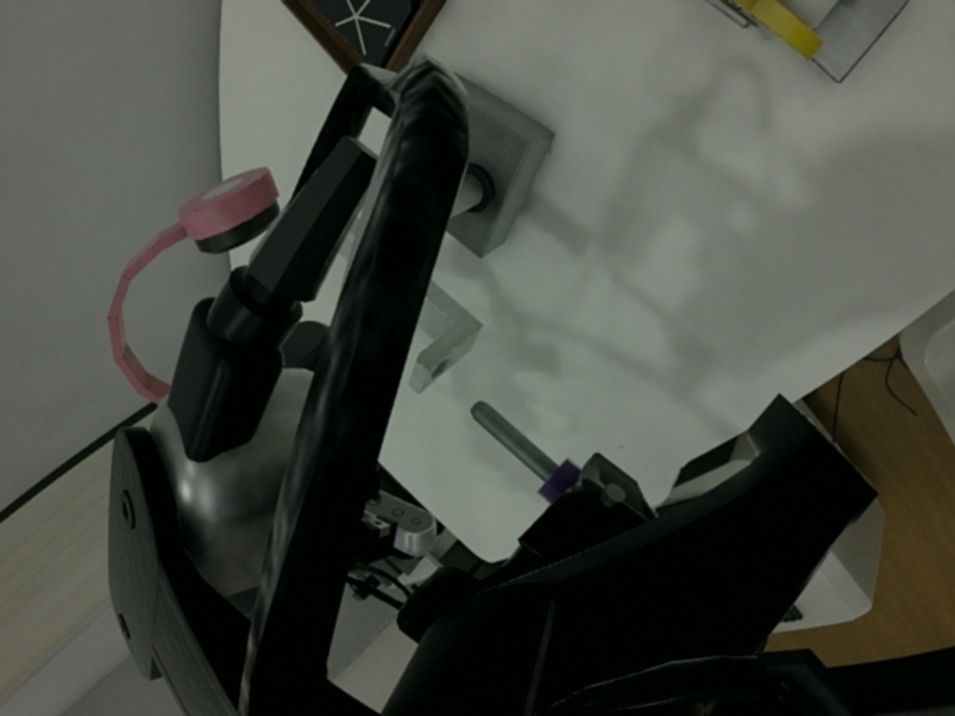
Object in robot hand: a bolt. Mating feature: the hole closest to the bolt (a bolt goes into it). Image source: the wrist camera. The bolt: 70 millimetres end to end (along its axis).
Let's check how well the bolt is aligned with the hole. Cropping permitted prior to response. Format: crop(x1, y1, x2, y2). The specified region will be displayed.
crop(390, 330, 560, 500)
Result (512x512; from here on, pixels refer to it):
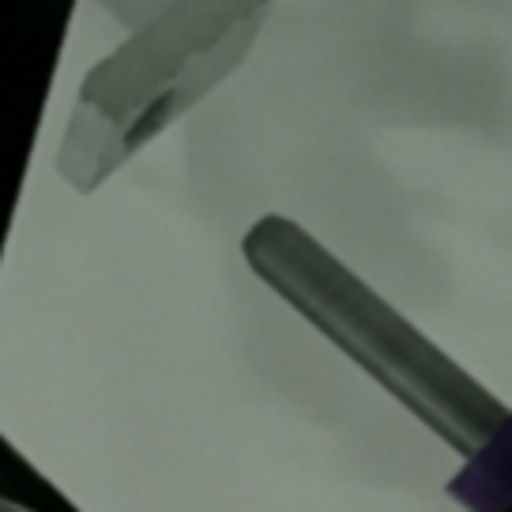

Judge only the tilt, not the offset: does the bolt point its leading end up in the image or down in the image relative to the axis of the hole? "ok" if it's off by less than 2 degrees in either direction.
ok

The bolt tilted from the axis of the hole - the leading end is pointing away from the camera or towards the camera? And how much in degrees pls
5 degrees away

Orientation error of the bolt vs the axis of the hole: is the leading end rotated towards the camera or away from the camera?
Away

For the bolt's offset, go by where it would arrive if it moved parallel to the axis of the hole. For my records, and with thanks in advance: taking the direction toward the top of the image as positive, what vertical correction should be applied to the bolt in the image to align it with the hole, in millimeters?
+2 mm

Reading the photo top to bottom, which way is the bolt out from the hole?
Toward the bottom

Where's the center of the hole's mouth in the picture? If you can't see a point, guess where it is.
(152, 117)

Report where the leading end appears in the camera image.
(255, 229)

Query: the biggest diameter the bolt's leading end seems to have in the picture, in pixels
55

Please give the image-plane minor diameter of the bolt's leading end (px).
11

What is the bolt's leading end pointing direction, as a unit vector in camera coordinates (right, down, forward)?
[-0.73, -0.63, 0.26]

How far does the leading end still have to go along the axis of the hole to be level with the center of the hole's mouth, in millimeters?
18 mm

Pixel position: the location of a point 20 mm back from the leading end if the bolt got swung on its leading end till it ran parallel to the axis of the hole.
(377, 338)

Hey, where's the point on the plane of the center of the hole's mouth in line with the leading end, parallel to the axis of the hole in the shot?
(146, 130)
